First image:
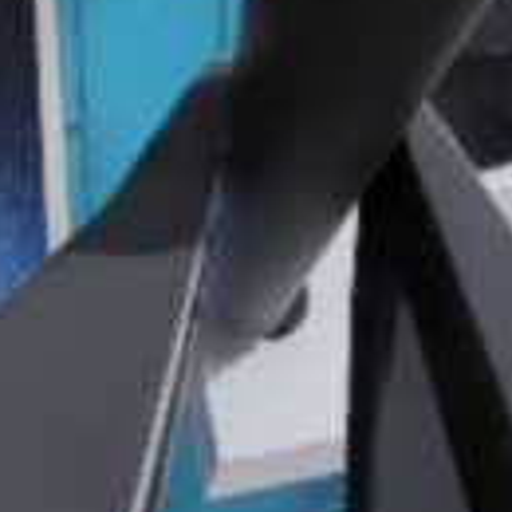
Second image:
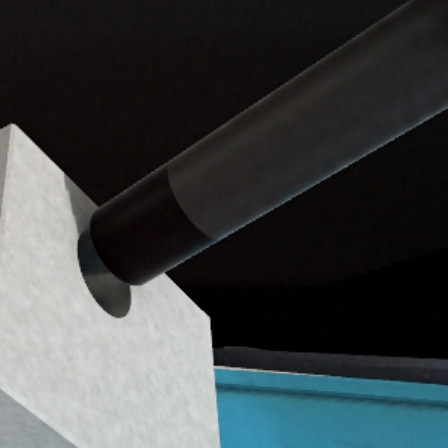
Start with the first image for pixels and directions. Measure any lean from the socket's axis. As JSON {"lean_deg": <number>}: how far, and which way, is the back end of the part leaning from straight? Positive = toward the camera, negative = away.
{"lean_deg": 8}

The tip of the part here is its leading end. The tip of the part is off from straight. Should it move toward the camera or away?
toward

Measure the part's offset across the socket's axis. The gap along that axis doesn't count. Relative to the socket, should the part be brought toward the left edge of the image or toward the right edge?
It should be brought toward the right edge.

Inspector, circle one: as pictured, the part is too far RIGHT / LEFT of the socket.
Left

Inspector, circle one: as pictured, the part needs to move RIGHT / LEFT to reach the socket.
Right

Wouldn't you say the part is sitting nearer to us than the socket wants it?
Yes

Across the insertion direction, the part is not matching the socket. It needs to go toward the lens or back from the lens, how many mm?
Back from the lens, 2.4 mm.

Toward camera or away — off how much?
2.4 mm toward the camera.
